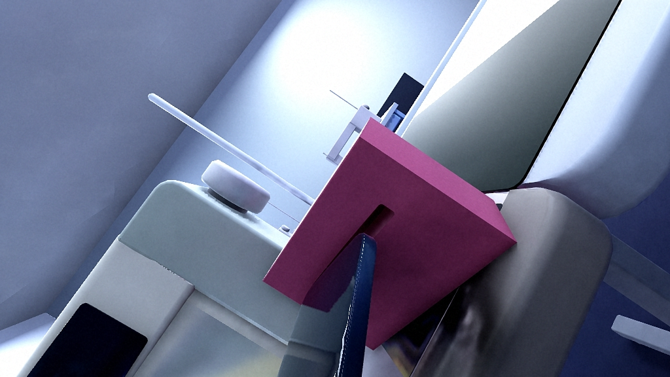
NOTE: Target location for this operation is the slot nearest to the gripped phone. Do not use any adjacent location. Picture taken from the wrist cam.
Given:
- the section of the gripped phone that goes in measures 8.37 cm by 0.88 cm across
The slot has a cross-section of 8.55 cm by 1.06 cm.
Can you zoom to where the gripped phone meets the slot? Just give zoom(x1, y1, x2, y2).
zoom(230, 127, 480, 377)
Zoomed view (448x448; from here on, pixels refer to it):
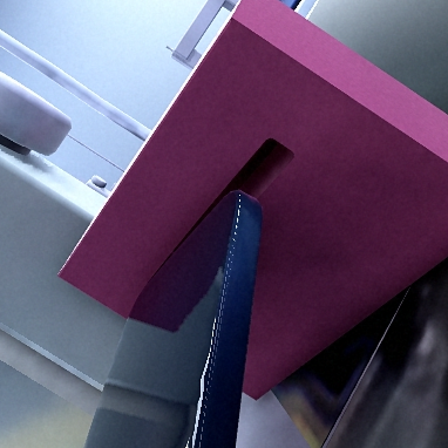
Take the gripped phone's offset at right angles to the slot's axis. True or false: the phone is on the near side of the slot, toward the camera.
False
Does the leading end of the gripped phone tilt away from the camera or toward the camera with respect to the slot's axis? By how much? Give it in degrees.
9° toward
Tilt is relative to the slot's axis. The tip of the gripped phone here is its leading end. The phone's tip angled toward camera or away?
toward
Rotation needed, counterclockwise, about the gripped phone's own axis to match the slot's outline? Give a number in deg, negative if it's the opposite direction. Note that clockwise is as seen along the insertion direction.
-1
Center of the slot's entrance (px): [210, 228]
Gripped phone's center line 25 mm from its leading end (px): [173, 316]
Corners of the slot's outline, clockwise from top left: [268, 135], [297, 154], [165, 300], [142, 286]
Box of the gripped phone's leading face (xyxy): [142, 187, 252, 296]
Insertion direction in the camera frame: [0.23, -0.44, 0.87]
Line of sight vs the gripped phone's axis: 53°
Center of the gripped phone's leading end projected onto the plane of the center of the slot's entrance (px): [196, 231]
